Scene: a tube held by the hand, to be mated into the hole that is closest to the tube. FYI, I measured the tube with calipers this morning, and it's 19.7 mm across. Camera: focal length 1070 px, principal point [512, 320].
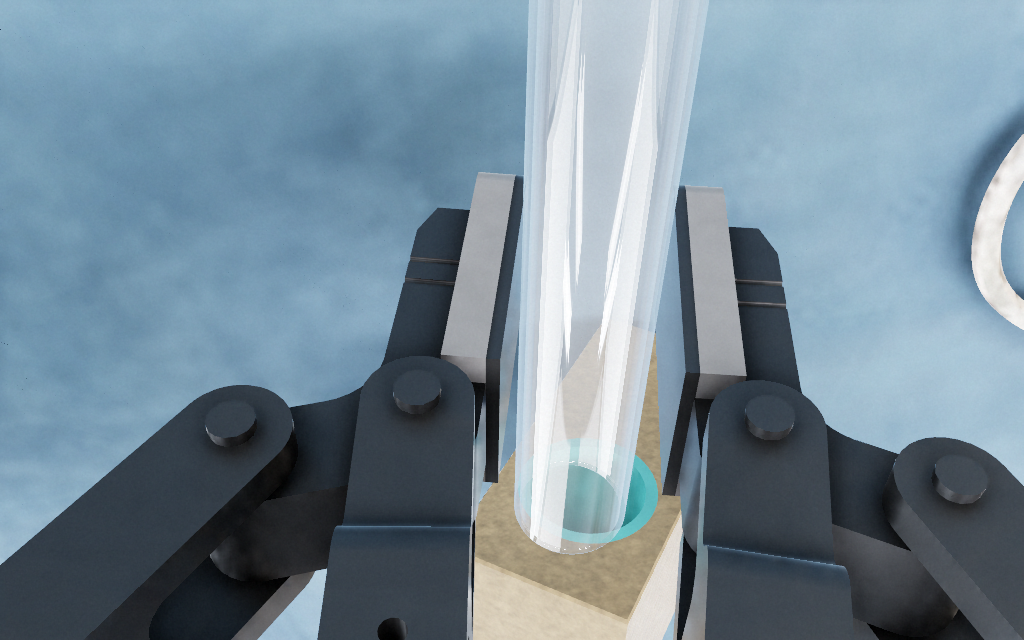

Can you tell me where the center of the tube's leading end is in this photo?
[569, 506]

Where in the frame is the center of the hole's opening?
[587, 488]

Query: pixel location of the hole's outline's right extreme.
[646, 494]

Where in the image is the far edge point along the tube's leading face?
[573, 461]

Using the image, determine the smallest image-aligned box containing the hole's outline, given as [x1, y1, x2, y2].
[530, 446, 645, 533]

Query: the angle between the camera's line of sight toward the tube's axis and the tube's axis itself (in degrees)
33.9

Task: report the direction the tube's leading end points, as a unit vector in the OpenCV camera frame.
[-0.01, 0.69, 0.72]

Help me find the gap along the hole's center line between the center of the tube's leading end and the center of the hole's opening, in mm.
1.6

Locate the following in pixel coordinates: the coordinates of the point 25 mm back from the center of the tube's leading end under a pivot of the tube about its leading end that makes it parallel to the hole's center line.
[577, 404]

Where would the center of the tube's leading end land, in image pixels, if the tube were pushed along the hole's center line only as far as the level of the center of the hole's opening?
[569, 512]

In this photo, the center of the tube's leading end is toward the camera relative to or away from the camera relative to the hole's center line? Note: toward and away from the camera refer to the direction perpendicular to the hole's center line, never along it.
Toward

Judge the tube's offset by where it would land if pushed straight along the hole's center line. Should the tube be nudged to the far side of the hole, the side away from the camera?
Yes

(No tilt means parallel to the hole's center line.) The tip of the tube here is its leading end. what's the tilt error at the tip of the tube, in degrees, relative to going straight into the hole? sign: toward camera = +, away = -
-7.3°

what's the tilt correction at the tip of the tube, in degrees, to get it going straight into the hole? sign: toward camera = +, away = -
+7.3°
